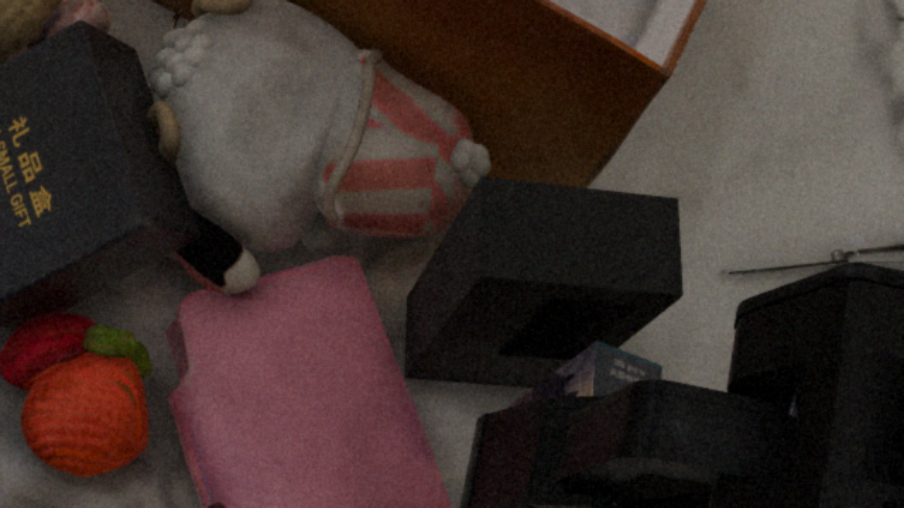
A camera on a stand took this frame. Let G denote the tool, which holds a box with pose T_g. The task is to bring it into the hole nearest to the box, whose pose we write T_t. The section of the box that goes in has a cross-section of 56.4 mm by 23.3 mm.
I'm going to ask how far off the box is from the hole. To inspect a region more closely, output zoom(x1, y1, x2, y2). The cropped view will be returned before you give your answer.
zoom(460, 228, 740, 508)
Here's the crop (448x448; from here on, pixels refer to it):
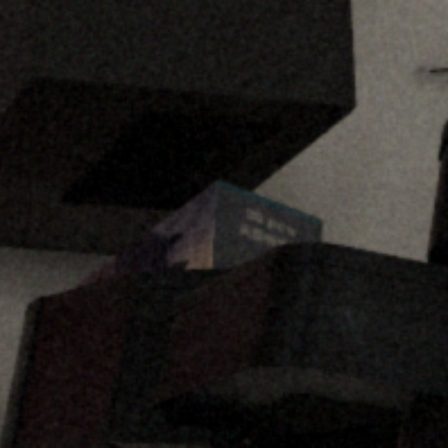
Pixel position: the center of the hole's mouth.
x=164, y=165
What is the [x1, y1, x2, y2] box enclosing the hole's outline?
[58, 111, 284, 211]
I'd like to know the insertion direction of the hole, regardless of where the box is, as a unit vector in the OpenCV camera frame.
[0.02, -0.93, 0.36]
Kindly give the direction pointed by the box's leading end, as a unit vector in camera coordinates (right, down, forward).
[0.13, -0.82, 0.56]
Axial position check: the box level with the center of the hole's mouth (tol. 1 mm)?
No
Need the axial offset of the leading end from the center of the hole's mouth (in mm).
17.9
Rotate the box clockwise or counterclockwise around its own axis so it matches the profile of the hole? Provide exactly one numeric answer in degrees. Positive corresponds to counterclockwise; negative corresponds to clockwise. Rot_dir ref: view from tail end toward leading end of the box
12.6
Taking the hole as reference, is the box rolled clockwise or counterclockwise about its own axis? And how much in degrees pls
12.6 degrees clockwise
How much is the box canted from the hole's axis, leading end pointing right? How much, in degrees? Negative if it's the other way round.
5.2
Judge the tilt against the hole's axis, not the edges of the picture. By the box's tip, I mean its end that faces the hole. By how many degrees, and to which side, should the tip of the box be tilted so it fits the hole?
5.2° to the left
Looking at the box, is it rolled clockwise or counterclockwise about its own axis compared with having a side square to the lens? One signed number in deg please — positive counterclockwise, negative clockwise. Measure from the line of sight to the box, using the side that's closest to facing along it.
-29.2
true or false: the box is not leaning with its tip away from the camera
false
